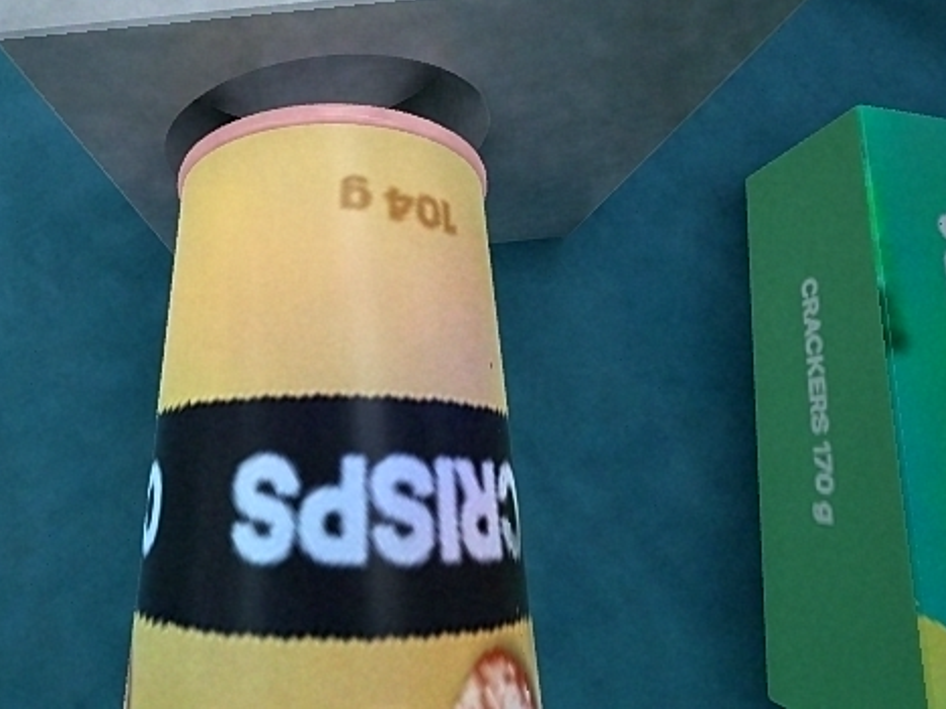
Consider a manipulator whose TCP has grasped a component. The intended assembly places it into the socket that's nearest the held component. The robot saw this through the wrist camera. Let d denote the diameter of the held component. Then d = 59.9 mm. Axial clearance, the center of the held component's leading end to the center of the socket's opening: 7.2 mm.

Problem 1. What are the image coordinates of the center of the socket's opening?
(328, 152)

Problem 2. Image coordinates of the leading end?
(331, 190)

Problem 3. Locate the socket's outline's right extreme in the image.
(487, 134)

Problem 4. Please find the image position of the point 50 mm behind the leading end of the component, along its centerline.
(331, 456)

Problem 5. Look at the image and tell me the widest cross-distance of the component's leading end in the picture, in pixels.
306 px

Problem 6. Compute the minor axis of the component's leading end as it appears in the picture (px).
146 px

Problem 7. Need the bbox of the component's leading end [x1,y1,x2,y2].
[179, 101, 485, 247]

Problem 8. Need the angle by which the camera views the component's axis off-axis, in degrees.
62°

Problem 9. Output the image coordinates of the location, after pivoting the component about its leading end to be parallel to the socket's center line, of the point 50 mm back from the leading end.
(360, 455)

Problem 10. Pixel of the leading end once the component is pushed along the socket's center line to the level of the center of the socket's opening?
(328, 158)

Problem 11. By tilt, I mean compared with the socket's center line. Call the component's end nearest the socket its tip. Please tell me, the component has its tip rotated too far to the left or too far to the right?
Too far to the right.

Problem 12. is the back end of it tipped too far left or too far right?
left

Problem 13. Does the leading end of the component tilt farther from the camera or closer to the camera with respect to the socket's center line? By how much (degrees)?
farther, 4°

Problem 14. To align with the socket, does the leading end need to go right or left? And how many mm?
0 mm

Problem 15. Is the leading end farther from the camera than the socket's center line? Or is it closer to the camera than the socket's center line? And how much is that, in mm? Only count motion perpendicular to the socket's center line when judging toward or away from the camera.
farther, 3 mm

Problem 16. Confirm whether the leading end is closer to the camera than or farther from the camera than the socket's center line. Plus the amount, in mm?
farther, 3 mm
